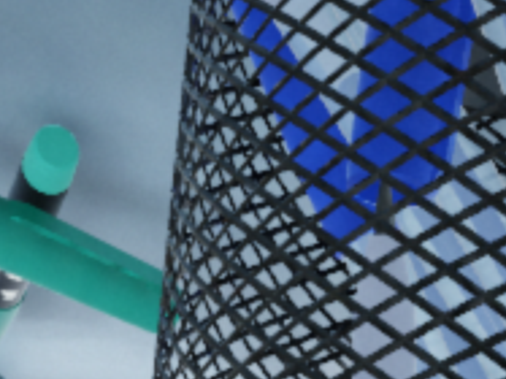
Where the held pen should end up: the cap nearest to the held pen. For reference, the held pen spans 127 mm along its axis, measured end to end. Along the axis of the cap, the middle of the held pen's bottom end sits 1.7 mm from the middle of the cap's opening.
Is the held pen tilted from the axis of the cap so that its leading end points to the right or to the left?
left
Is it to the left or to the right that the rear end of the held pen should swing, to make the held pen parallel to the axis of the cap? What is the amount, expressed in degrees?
8° left
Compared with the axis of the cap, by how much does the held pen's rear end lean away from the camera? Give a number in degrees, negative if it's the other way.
14
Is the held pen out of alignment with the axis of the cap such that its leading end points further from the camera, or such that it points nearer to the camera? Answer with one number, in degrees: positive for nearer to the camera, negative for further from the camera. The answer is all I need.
14
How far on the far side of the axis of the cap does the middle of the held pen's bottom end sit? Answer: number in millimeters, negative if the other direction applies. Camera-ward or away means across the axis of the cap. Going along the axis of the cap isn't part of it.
-9
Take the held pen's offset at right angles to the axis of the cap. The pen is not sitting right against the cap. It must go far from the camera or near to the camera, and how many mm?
Far from the camera, by 9 mm.
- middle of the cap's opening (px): (389, 192)
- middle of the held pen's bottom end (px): (385, 171)
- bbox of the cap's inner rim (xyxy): [354, 177, 423, 207]
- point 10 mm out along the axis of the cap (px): (376, 286)
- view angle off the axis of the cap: 68°
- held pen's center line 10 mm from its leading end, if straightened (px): (371, 272)
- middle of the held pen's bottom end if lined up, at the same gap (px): (386, 208)
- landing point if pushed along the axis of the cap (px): (387, 153)
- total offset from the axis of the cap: 9 mm
